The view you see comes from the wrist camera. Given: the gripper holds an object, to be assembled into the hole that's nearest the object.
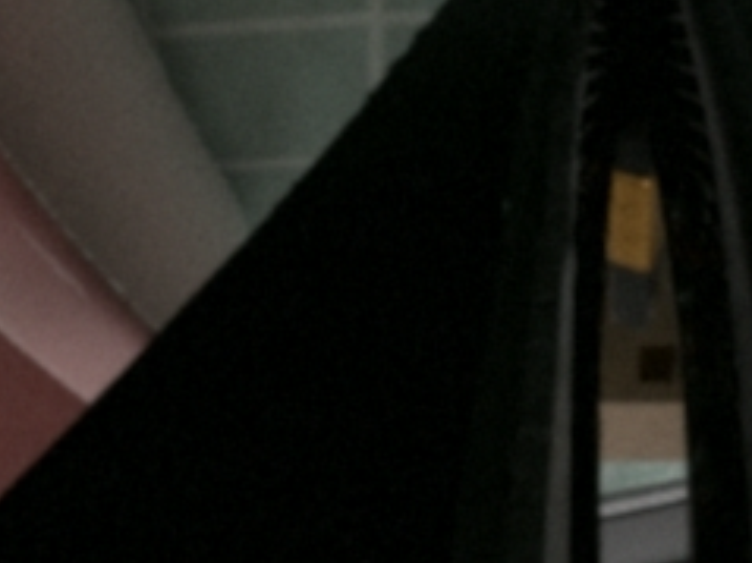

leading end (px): (636, 311)
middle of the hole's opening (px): (657, 364)
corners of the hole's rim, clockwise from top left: (637, 345), (676, 344), (678, 384), (637, 385)
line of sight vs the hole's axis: 25°
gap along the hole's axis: 18.5 mm
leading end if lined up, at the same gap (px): (662, 312)
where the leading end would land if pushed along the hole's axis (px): (635, 363)
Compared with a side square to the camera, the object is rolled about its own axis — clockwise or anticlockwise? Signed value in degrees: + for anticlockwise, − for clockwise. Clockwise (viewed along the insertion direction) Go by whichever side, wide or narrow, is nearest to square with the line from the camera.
-20
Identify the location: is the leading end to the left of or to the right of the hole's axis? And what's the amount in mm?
left, 3.8 mm
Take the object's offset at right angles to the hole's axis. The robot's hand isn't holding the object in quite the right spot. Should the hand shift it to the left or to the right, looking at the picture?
It should shift it to the right.
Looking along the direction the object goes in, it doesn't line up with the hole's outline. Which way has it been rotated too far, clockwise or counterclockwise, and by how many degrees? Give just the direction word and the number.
clockwise 21
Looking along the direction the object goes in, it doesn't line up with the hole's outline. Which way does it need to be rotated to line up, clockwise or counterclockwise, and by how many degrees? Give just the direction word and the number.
counterclockwise 21
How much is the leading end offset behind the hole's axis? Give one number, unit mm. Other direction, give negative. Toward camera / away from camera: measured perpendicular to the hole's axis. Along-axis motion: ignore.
0.0
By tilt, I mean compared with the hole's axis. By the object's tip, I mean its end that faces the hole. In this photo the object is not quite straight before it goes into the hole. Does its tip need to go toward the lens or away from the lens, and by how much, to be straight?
Toward the lens, 2°
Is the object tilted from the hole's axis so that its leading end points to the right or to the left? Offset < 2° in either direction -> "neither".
neither
